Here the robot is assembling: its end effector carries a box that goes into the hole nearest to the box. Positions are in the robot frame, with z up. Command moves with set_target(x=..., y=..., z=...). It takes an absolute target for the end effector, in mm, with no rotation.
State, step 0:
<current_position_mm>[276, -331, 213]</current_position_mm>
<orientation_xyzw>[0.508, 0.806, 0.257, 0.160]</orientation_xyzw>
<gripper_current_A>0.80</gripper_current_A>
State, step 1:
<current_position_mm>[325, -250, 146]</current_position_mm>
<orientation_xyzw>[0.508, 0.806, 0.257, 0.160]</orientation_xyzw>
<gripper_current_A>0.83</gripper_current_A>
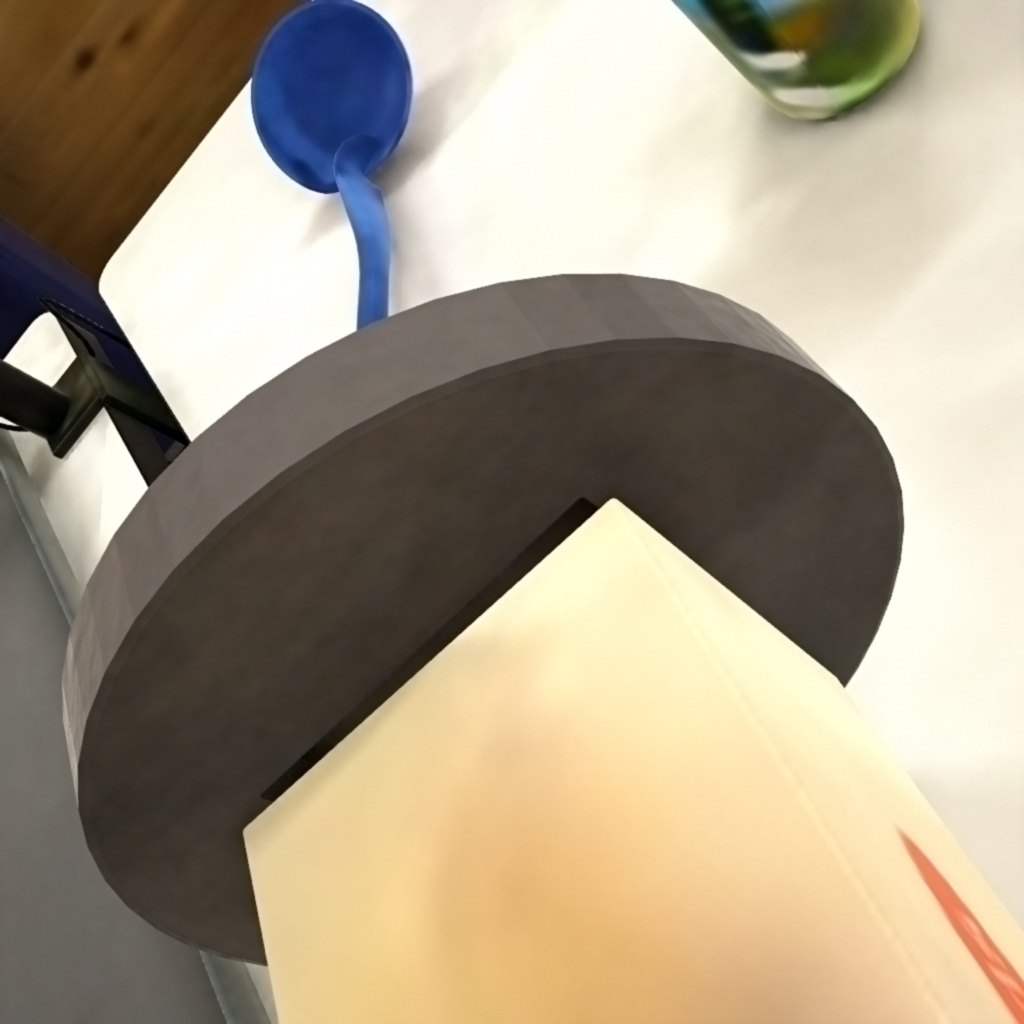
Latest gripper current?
0.83 A
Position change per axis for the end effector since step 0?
[49, 81, -67]
